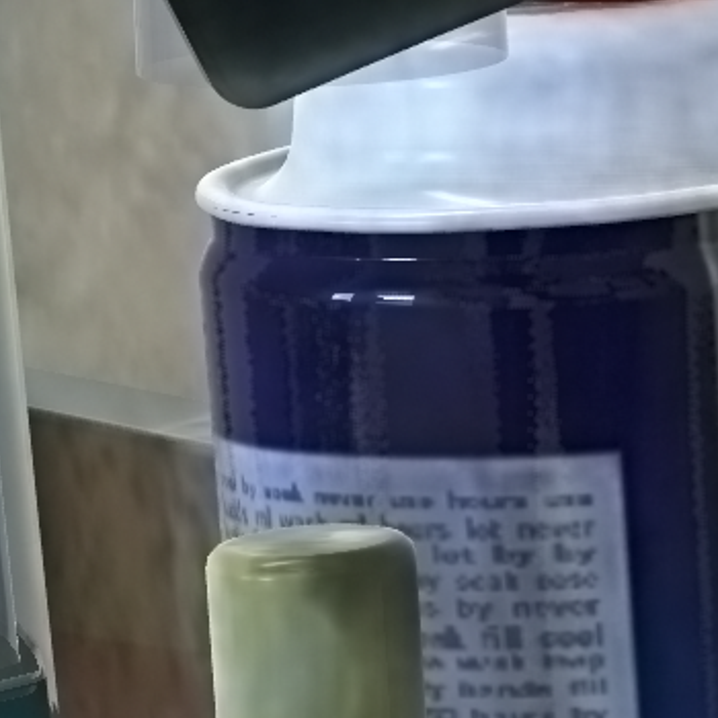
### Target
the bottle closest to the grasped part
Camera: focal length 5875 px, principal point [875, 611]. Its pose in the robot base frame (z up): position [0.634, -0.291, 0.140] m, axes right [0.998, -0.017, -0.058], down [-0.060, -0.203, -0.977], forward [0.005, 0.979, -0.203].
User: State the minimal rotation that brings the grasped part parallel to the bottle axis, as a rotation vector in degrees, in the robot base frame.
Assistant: [0, -1, 0]
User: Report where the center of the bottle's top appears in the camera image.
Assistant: [309, 539]
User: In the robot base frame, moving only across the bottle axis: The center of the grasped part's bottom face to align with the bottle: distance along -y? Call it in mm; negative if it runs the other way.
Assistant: 3.5
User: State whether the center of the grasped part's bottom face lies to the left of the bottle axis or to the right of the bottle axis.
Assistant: right
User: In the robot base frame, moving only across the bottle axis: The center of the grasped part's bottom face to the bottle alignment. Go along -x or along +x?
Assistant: -x
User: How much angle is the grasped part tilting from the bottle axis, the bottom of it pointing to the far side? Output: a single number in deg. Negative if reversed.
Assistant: 1
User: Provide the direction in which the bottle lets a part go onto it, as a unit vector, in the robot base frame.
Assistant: [0.00, 0.00, -1.00]
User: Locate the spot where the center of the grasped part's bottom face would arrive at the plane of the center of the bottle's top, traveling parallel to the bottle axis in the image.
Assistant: [358, 525]
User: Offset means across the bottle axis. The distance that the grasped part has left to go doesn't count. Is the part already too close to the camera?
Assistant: No
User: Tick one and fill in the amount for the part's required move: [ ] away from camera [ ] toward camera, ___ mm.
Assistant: Toward camera, 3.3 mm
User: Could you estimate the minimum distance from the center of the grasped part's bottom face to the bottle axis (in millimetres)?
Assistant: 4.3
